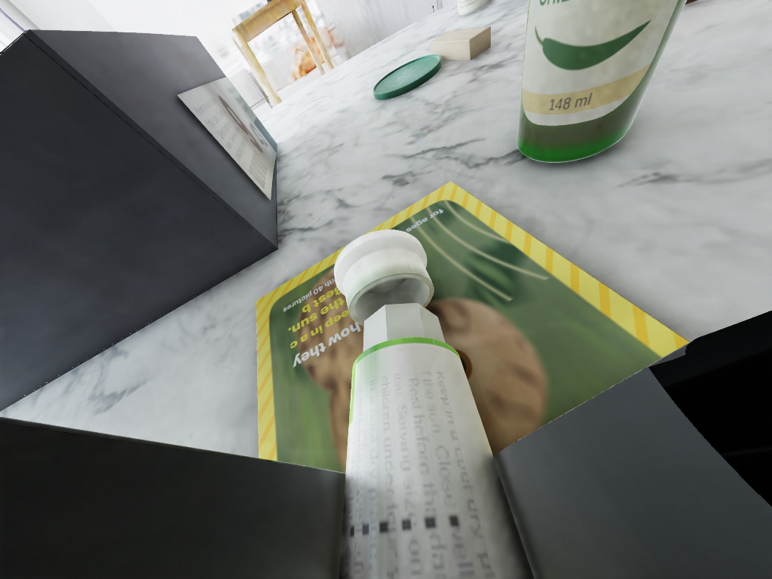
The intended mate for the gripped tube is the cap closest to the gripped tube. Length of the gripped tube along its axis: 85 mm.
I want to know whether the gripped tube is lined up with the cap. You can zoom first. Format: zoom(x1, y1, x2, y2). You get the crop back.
zoom(190, 199, 570, 579)
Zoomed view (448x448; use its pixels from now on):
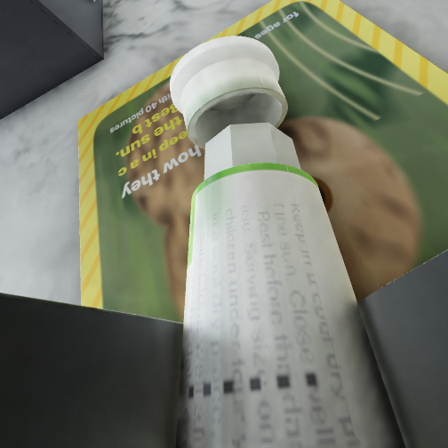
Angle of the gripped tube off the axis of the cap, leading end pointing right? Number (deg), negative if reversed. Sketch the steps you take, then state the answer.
Leading end at (248, 152)
30 mm back along its center line: (265, 282)
If it were straight, that would be at (292, 282)
The difference has a component of 24.6 px left
At about 5.24 px/mm, that's 24.6 / 5.24 = 4.7 mm
Its rear end leans asin(4.7 / 30) = 9° that way, so its leading end points right
Final answer: 9
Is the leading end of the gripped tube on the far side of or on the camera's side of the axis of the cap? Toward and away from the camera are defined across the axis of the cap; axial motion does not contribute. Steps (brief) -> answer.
Leading end at (248, 152), cap at (239, 123)
Gap along the axis ≈ 8.2 mm
Pushed straight in, it lands at (240, 127)
Its miss has a component of 4.6 px away from the camera
Scale that way ≈ 1.88 px/mm
Offset = 4.6 / 1.88 = 2.4 mm
Final answer: Far side
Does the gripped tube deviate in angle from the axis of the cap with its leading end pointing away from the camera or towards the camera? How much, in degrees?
Away, 13°
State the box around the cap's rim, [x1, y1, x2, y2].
[193, 92, 281, 147]
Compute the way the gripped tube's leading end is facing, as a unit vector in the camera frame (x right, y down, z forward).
[-0.05, -0.66, 0.75]
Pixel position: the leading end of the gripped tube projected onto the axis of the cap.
(247, 148)
